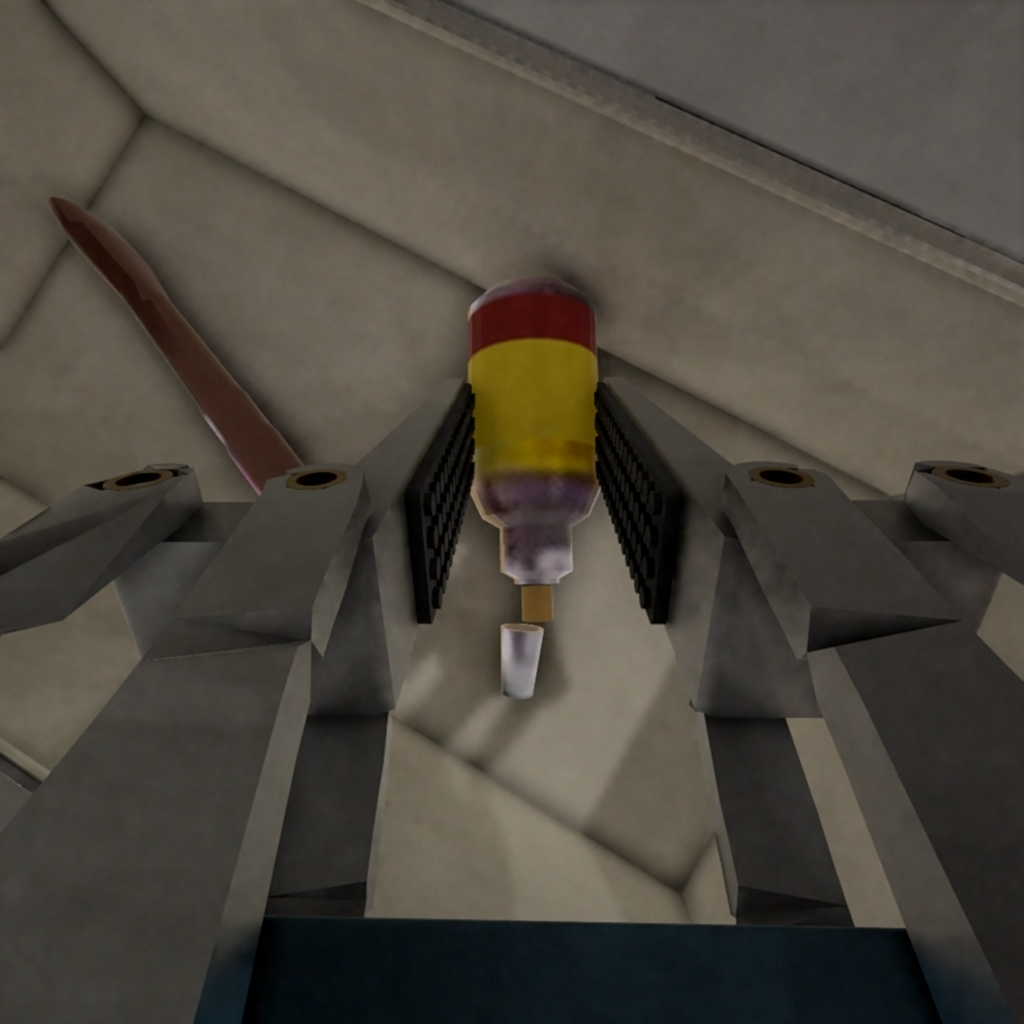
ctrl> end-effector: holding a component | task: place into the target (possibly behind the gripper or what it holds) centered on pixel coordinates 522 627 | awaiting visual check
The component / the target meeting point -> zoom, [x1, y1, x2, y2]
[430, 480, 610, 660]
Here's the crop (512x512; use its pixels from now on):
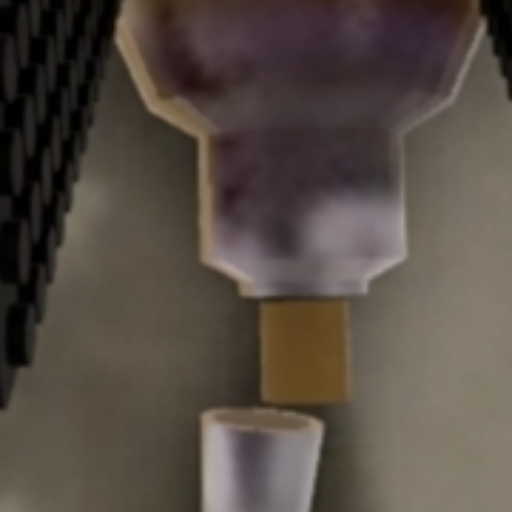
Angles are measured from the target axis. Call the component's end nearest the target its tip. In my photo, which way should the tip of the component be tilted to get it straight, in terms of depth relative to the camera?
Away from the camera
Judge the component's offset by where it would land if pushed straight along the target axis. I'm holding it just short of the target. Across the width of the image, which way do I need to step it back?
To the left.
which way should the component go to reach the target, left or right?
left
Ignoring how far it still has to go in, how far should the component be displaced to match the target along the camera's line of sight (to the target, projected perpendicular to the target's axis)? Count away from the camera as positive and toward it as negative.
+4.3 mm
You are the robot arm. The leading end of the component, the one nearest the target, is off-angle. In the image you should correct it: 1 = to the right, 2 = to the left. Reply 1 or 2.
2
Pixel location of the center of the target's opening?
[262, 420]
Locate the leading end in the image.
[306, 399]
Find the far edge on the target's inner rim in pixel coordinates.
[263, 411]
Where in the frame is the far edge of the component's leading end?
[306, 396]
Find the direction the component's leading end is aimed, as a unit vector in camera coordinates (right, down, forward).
[0.02, 0.99, -0.12]
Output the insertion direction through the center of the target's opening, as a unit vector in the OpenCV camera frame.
[-0.08, 1.00, -0.04]
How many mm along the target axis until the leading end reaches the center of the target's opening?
2.8 mm
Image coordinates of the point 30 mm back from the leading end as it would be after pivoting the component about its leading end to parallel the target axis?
[333, 47]
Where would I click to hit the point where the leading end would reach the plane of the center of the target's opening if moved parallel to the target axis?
[303, 433]
